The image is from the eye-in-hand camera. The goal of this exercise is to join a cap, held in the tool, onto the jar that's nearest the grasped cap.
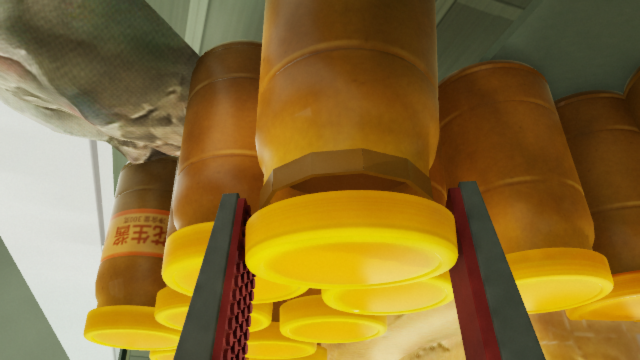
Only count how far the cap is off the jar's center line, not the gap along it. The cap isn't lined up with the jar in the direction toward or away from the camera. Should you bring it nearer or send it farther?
Farther

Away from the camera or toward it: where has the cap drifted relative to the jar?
Toward it

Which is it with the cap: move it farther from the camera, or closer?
Move it farther from the camera, 4 mm.

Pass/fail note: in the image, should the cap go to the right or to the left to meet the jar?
To the left

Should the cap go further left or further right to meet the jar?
left

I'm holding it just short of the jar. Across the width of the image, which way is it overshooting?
To the right.

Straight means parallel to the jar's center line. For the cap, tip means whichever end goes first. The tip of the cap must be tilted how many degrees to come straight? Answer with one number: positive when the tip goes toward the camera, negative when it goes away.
-6°
